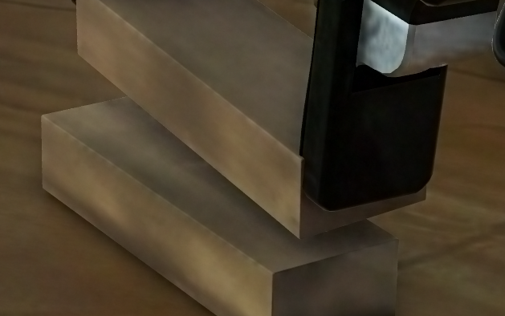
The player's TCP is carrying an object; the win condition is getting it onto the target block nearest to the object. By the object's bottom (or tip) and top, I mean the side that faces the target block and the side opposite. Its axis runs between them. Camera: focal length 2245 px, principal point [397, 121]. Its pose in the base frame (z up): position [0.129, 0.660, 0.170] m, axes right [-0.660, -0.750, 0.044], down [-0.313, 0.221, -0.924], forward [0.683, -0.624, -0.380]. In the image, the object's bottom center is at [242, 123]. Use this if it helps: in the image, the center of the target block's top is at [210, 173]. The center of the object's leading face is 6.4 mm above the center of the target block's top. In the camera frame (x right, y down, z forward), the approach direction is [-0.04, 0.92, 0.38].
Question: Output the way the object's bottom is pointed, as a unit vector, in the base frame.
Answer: [0.08, -0.07, -0.99]

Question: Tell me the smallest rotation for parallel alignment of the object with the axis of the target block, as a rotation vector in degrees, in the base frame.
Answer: [4, 4, 0]

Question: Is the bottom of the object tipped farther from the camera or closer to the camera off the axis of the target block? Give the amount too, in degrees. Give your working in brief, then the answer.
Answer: Bottom at [242, 123]
10 mm back along its center line: [243, 72]
If it were straight, that would be at [243, 69]
The difference has a component of 2.2 px closer to the camera
At about 2.12 px/mm, that's 2.2 / 2.12 = 1.0 mm
Its top leans asin(1.0 / 10) = 6° that way, so its bottom points farther from the camera
So: 6 deg farther

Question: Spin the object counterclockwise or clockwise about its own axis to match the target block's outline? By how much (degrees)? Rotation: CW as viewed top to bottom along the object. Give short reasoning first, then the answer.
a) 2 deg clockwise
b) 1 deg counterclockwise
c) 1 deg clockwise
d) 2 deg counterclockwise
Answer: Across its bottom, its midline runs from [180, 141] to [302, 106]
Matched to the target block, that would run from [181, 141] to [301, 106]
So it's rolled about 2° clockwise
So: d

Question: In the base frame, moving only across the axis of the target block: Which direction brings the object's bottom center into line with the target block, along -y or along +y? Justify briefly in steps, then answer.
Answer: Move right ≈ -5.3 mm, along [-0.61, -0.79, 0.00]
Move farther from the camera ≈ -6.8 mm, along [0.79, -0.61, 0.00]
y: -5.3 × -0.79 + -6.8 × -0.61 = 8.3 mm
So: +y

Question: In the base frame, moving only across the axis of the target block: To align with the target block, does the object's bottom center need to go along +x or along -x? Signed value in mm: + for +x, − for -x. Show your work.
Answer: Move right ≈ -5.3 mm, along [-0.61, -0.79, 0.00]
Move farther from the camera ≈ -6.8 mm, along [0.79, -0.61, 0.00]
x: -5.3 × -0.61 + -6.8 × 0.79 = -2.1 mm
So: -2.1

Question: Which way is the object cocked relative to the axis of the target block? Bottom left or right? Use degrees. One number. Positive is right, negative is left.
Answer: 1

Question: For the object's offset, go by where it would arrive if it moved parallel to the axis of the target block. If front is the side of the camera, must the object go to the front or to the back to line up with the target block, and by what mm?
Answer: To the front, 6.8 mm.

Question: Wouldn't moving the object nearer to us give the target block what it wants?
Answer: Yes

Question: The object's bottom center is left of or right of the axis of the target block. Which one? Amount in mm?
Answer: 5.3 mm right

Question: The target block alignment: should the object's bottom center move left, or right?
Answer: Left
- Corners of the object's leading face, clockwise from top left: [77, 54], [194, 25], [426, 200], [299, 240]
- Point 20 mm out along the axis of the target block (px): [212, 63]
